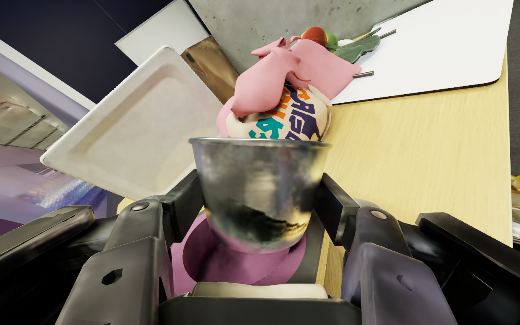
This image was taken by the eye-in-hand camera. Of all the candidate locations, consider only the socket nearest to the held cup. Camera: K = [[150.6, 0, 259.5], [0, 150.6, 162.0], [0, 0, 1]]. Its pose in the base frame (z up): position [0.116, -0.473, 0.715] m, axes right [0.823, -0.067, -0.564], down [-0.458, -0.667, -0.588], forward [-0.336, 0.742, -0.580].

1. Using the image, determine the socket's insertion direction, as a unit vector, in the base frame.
[-0.44, -0.43, -0.79]
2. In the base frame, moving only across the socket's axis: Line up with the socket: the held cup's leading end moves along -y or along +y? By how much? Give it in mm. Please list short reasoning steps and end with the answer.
Move right ≈ -12.5 mm, along [0.83, 0.15, -0.54]
Move to the far side ≈ 6.8 mm, along [-0.35, 0.89, -0.29]
y: -12.5 × 0.15 + 6.8 × 0.89 = 4.2 mm
=> 4.2 mm +y
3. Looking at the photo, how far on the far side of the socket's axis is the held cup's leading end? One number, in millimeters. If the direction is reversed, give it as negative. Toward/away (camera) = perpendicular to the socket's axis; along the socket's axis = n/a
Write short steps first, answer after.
Leading end at (257, 224), socket at (239, 231)
Gap along the axis ≈ 7.9 mm
Pushed straight in, it lands at (259, 234)
Its miss has a component of 7.2 px to the near side
Scale that way ≈ 1.07 px/mm
Offset = 7.2 / 1.07 = 6.7 mm
=> -6.7
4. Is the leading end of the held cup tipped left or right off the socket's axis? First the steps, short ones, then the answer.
Leading end at (257, 224)
50 mm back along its center line: (260, 146)
If it were straight, that would be at (246, 148)
The difference has a component of 15.9 px right
At about 1.72 px/mm, that's 15.9 / 1.72 = 9.2 mm
Its back end leans asin(9.2 / 50) = 11° that way, so its leading end points left
=> Left
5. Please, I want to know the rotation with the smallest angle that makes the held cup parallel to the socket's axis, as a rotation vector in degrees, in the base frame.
[12, -8, -2]
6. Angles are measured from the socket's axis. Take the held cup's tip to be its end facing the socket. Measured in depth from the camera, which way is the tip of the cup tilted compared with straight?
Toward the camera
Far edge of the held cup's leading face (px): (251, 207)
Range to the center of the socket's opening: 11.5 cm
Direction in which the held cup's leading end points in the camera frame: [-0.04, 0.99, 0.09]
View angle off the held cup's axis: 62 degrees
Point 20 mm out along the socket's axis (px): (234, 206)
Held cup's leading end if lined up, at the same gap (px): (237, 222)
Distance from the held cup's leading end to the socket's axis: 14.2 mm
